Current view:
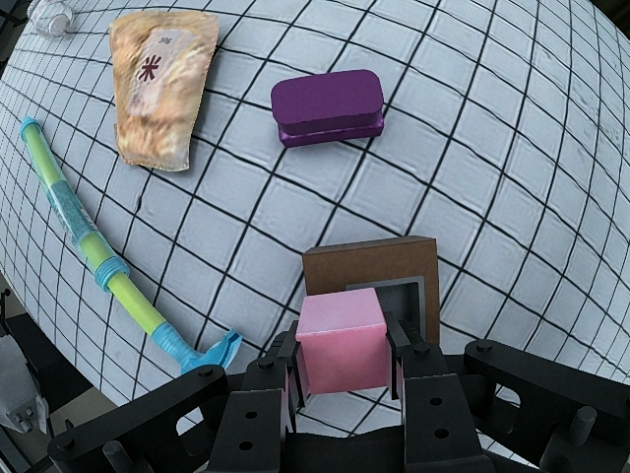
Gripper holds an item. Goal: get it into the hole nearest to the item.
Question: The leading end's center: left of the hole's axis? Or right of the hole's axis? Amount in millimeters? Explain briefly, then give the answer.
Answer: Leading end at (343, 320), hole at (387, 317)
Gap along the axis ≈ 6.1 mm
Pushed straight in, it lands at (343, 316)
Its miss has a component of 43.3 px left
Scale that way ≈ 1.99 px/mm
Offset = 43.3 / 1.99 = 21.8 mm
Answer: left, 21.8 mm

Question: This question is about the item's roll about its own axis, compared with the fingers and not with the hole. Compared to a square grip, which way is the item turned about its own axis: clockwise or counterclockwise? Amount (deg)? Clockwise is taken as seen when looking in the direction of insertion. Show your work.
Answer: Across its leading end, its midline runs from (309, 324) to (377, 315)
Square in the fingers, that would run from (309, 323) to (377, 316)
So it's rolled about 2° counterclockwise
Answer: counterclockwise, 2°

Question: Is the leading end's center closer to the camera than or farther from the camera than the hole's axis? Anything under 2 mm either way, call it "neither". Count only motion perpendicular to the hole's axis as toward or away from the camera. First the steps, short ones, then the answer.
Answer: Leading end at (343, 320), hole at (387, 317)
Gap along the axis ≈ 6.1 mm
Pushed straight in, it lands at (343, 316)
Its miss has a component of 11.3 px closer to the camera
Scale that way ≈ 1.84 px/mm
Offset = 11.3 / 1.84 = 6.1 mm
Answer: closer

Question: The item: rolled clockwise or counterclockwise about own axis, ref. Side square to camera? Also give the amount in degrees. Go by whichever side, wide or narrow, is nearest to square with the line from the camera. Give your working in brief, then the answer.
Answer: Across its leading end, its midline runs from (309, 324) to (377, 315)
Square to the camera, that would run from (309, 322) to (377, 318)
So it's rolled about 4° counterclockwise
Answer: counterclockwise, 4°

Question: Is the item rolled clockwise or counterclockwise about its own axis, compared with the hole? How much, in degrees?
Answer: counterclockwise, 2°

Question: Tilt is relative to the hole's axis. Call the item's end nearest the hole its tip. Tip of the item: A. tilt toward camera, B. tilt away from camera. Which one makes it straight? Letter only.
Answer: B

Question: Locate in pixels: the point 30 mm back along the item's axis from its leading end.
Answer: (345, 360)

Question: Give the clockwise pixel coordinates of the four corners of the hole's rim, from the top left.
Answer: (351, 290), (418, 281), (420, 341), (357, 349)

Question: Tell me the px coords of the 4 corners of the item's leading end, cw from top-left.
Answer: (303, 295), (374, 286), (379, 342), (315, 350)

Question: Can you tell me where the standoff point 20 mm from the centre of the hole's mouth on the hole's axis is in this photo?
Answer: (394, 332)

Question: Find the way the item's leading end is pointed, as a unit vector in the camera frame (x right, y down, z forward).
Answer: [0.06, -0.24, 0.97]

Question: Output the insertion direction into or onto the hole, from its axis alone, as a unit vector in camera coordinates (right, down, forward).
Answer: [0.10, -0.05, 0.99]
